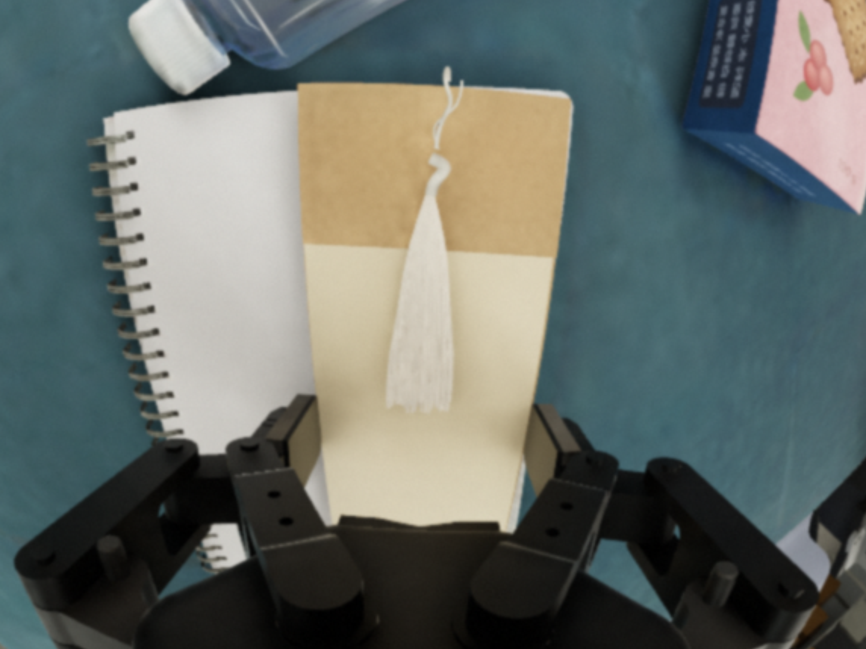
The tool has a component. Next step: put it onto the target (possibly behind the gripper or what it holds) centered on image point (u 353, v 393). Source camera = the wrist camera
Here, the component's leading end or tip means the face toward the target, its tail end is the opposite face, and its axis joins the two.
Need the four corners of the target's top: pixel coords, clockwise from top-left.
x=113, y=101, x=571, y=93, x=515, y=552, x=215, y=576
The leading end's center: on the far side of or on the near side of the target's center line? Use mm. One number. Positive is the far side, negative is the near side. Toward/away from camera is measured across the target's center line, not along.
3.4
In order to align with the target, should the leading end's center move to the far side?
no
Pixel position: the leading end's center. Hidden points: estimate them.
x=423, y=424
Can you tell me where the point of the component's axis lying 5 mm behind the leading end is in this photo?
x=422, y=434
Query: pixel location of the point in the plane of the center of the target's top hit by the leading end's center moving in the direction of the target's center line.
x=412, y=389
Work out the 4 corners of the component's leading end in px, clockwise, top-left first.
x=299, y=74, x=570, y=82, x=489, y=594, x=342, y=587
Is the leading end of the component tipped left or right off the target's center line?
right
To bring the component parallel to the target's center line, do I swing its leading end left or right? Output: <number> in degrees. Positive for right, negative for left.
-13
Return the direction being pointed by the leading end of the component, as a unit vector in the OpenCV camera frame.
[0.05, -0.37, 0.93]
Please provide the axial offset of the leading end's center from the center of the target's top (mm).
23.1 mm
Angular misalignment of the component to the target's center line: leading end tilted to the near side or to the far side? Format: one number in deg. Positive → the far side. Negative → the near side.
-2
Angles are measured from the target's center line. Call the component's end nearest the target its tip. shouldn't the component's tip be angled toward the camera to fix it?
no
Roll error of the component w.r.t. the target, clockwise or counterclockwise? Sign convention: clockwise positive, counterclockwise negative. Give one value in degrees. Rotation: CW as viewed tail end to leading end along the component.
1
